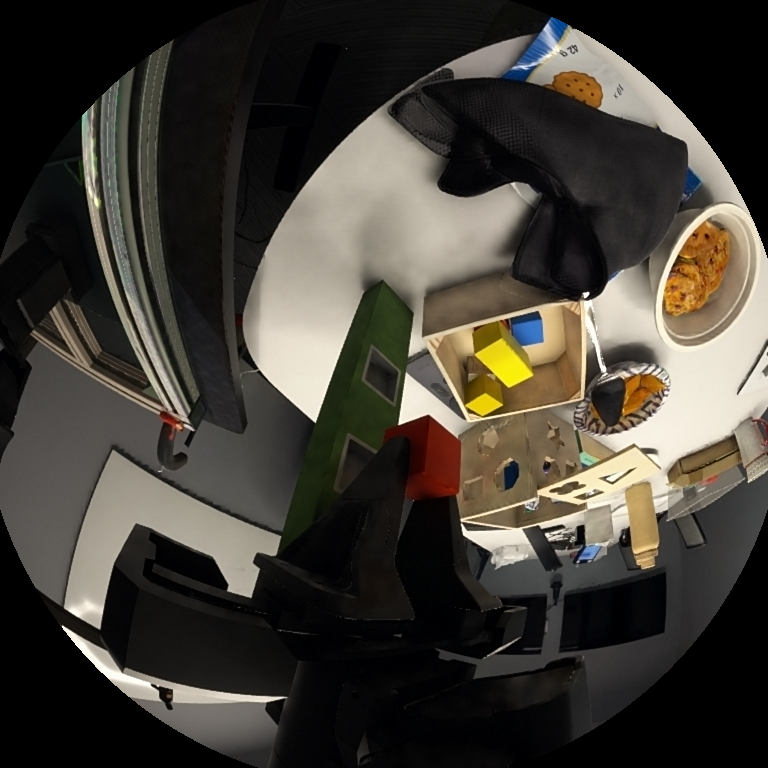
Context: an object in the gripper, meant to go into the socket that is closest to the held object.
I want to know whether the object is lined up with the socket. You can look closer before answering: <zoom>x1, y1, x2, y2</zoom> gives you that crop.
<zoom>290, 380, 460, 550</zoom>
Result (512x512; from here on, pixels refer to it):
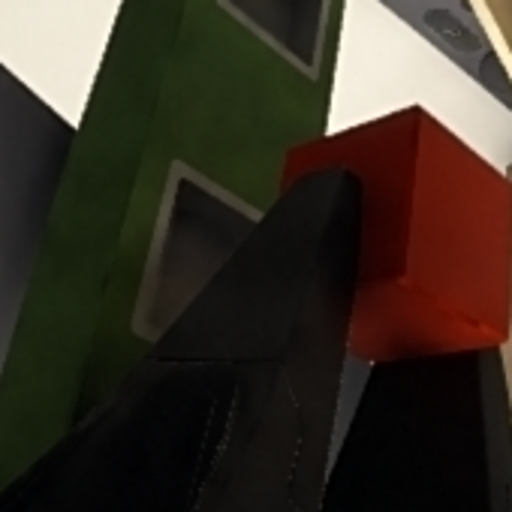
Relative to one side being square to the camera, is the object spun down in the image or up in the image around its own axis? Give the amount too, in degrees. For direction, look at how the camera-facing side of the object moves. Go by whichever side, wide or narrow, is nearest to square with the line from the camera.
Up, 32 degrees
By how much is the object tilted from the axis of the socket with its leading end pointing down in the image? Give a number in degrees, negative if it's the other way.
2
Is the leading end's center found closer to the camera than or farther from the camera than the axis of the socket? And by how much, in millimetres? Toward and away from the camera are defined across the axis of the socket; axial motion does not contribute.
Closer, 2 mm
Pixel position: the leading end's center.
(328, 259)
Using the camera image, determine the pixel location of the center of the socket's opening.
(219, 277)
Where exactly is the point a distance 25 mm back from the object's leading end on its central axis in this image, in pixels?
(455, 229)
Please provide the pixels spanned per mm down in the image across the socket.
5.3
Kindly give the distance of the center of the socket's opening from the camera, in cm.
15.9 cm
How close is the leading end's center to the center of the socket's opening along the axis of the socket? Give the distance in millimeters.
27 mm
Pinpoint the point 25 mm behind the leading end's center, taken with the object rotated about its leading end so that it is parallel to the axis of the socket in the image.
(459, 233)
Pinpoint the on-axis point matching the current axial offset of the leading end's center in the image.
(334, 257)
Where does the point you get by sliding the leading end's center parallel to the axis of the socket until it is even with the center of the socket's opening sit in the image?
(213, 278)
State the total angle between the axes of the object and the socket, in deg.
3 degrees
